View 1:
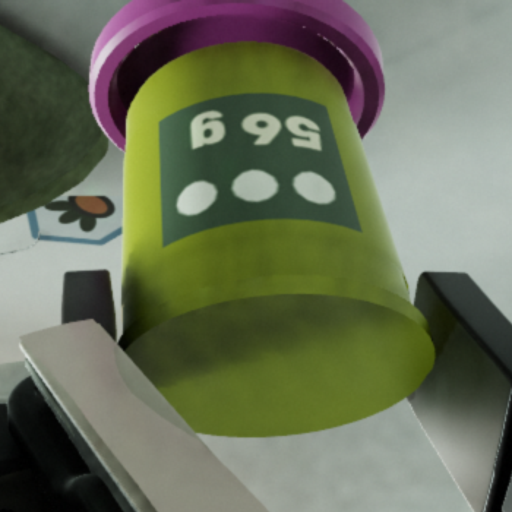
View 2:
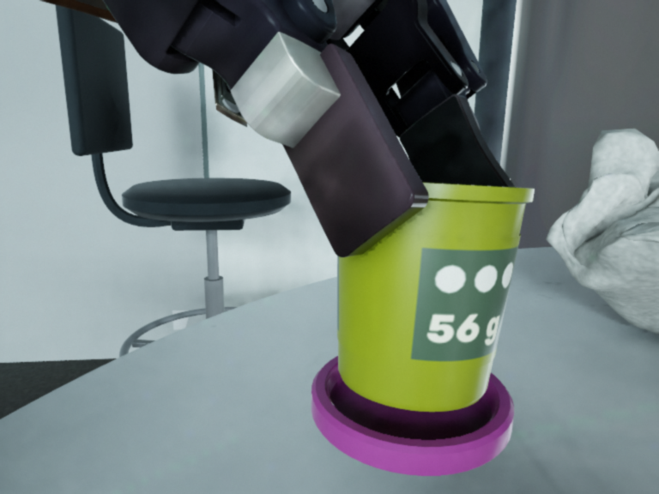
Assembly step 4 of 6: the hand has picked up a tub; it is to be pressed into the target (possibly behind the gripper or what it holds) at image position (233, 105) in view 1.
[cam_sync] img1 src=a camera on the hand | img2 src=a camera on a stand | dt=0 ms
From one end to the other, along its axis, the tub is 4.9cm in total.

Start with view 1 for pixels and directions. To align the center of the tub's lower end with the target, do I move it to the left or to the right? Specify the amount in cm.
0.02 cm left
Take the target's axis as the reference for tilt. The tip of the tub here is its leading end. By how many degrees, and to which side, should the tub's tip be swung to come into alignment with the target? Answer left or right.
6 degrees, right
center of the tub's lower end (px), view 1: (234, 115)
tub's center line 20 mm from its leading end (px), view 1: (243, 212)
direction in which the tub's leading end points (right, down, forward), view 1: [0.00, -0.87, 0.50]
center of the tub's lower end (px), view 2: (410, 377)
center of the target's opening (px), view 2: (409, 385)
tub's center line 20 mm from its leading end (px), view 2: (416, 301)
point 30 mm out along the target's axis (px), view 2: (416, 273)
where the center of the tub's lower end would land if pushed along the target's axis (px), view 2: (410, 385)
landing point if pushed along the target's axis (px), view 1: (234, 105)
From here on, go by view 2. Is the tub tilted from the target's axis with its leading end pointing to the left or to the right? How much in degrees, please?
1° left
